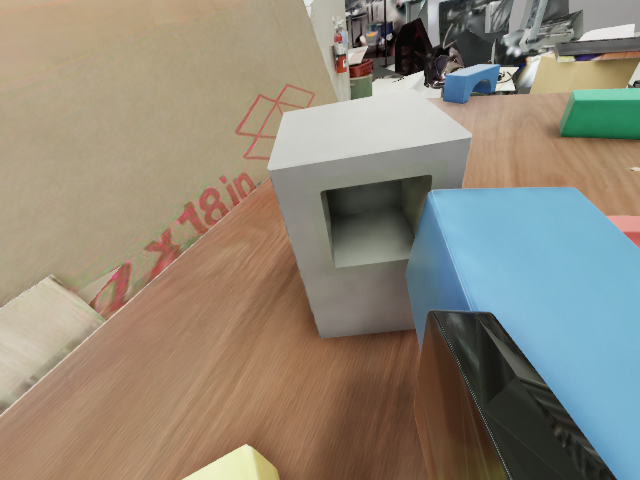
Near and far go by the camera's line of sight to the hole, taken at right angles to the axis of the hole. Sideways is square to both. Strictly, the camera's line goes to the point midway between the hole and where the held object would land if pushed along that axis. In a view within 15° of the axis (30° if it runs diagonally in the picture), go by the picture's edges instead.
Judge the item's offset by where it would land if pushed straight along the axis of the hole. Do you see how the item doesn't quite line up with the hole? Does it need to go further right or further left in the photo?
It needs to go further left.

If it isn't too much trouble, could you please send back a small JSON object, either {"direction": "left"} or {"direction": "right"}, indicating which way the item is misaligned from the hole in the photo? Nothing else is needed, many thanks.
{"direction": "right"}

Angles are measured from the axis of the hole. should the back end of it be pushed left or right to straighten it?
right

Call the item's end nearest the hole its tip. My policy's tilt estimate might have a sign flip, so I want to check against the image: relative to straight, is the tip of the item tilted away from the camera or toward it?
The tip is tilted toward the camera.

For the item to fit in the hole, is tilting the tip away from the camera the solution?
Yes

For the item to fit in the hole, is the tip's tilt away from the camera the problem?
No

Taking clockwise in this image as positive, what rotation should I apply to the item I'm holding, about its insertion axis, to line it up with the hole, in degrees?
-6°

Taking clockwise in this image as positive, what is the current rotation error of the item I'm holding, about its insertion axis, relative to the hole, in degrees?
+6°
